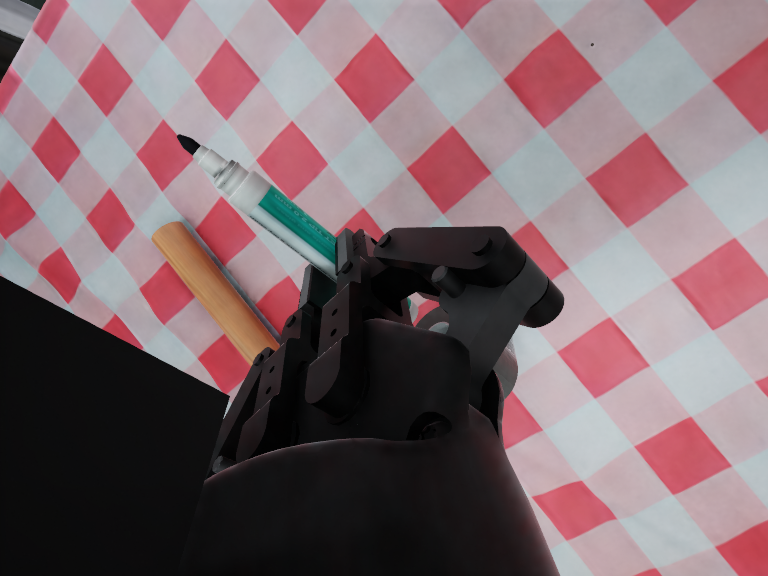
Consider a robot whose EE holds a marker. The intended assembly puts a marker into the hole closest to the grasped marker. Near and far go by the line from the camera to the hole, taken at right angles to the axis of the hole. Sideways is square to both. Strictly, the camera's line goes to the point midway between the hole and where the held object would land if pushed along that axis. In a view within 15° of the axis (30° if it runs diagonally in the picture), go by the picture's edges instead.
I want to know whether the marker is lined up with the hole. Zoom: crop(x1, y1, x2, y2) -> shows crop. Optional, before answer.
crop(390, 290, 490, 390)
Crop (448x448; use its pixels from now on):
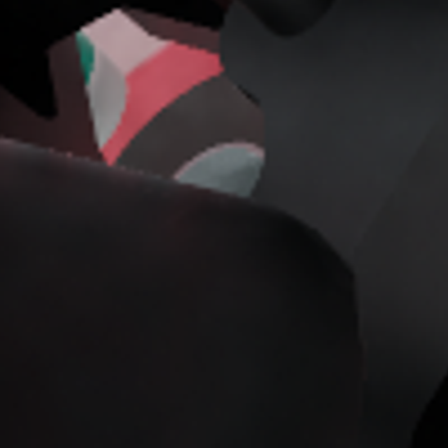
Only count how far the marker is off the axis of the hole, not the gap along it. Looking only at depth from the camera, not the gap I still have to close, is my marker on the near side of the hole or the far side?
It's on the far side.
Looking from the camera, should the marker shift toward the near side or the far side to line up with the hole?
Near side
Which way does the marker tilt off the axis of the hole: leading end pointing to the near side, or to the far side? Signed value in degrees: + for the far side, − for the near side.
-4
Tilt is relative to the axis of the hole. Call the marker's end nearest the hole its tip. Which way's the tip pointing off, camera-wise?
Toward the camera.
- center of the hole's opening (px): (211, 211)
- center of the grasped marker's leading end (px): (81, 122)
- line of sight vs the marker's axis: 58°
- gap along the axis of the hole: 21.4 mm
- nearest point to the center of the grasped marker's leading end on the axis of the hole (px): (97, 118)
